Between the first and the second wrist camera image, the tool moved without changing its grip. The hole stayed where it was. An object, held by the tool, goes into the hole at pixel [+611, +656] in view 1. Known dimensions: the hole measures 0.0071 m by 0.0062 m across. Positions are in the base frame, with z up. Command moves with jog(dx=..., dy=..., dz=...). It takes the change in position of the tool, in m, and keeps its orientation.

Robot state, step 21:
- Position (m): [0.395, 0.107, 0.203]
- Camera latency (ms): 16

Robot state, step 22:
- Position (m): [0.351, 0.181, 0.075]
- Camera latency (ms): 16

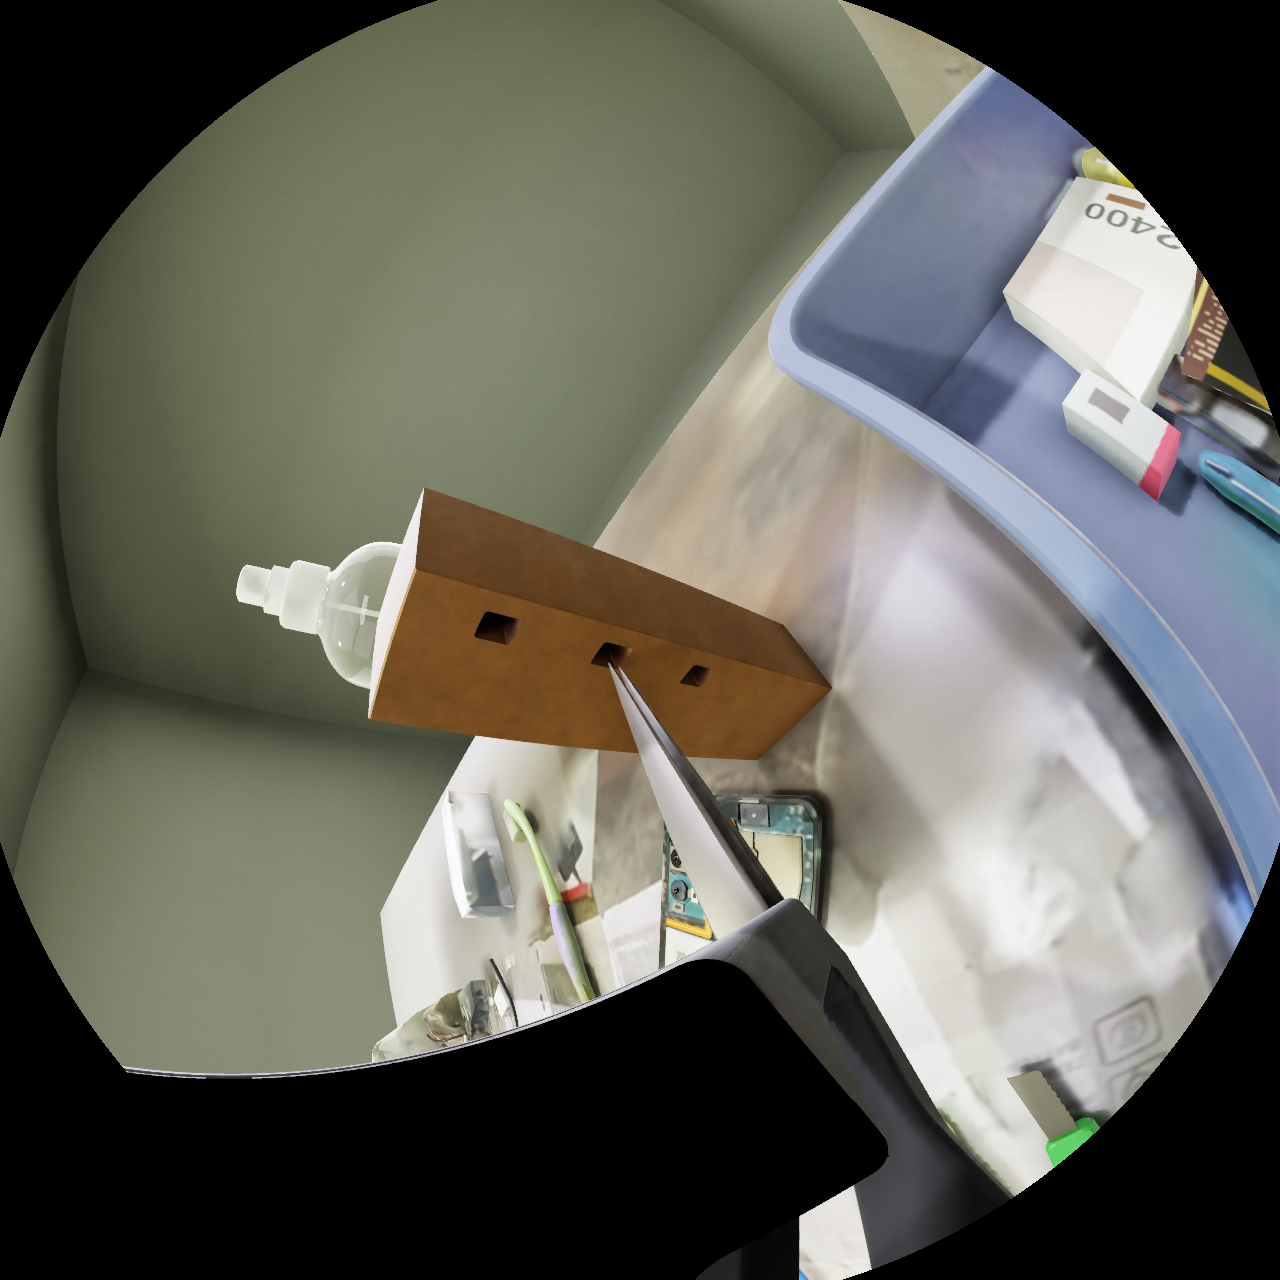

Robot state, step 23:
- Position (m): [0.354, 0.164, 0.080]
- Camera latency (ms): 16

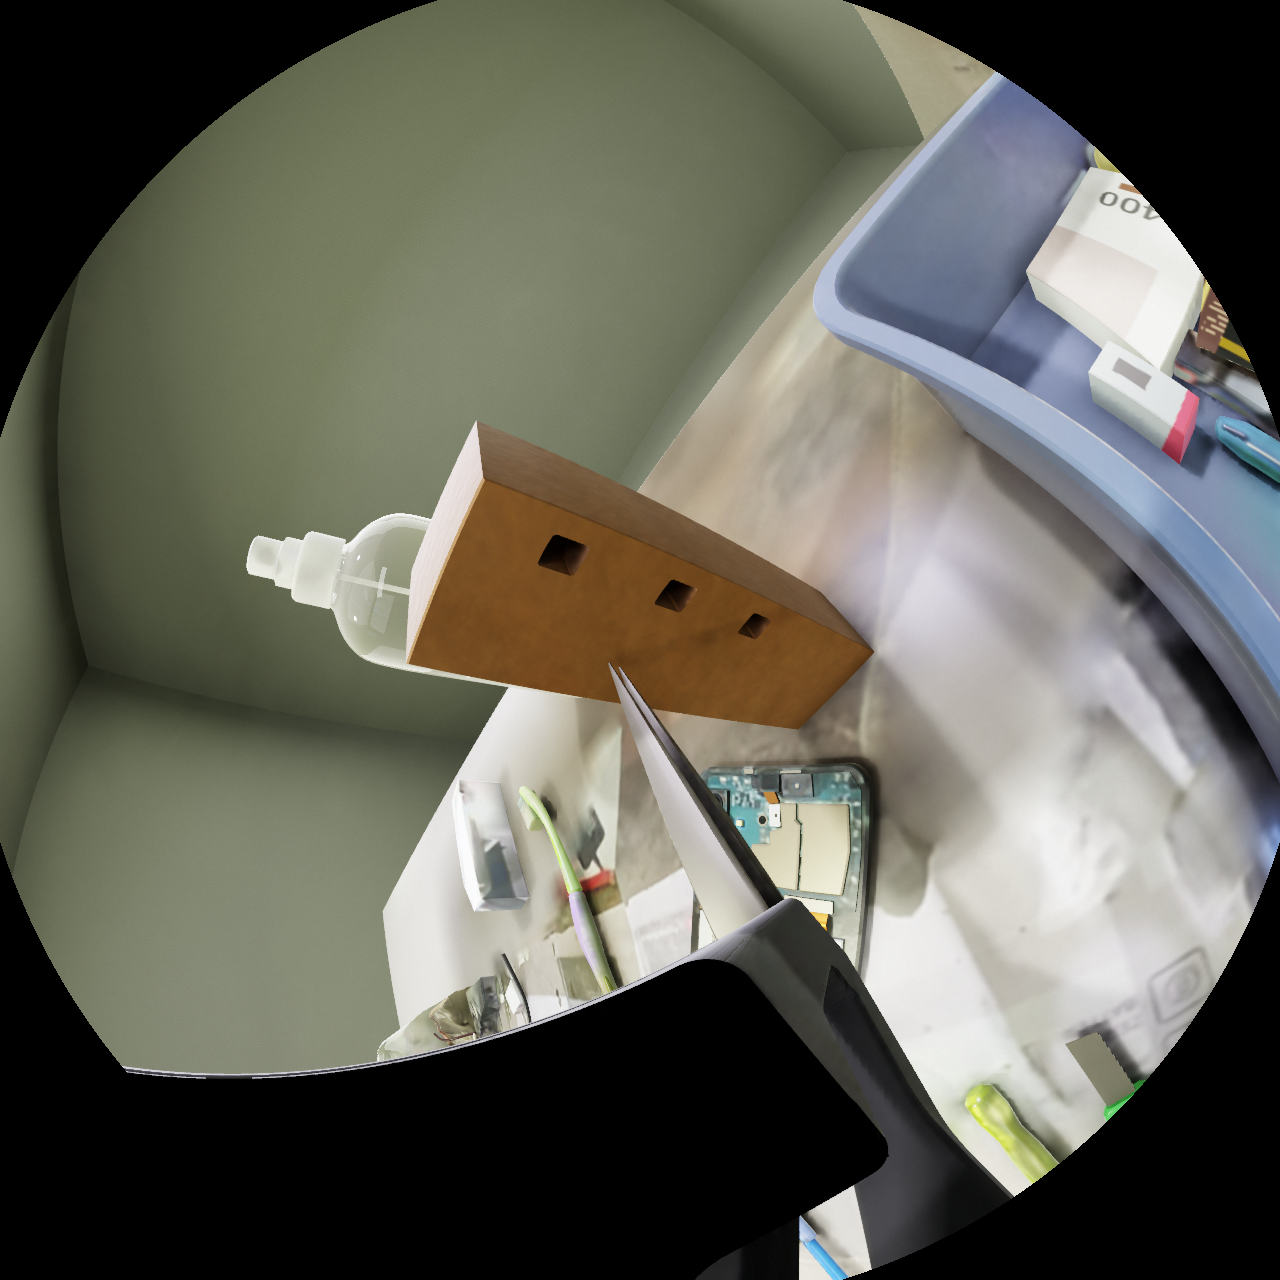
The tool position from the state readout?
[0.354, 0.164, 0.080]
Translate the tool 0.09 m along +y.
jog(dx=0.000, dy=0.090, dz=0.000)
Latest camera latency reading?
16 ms
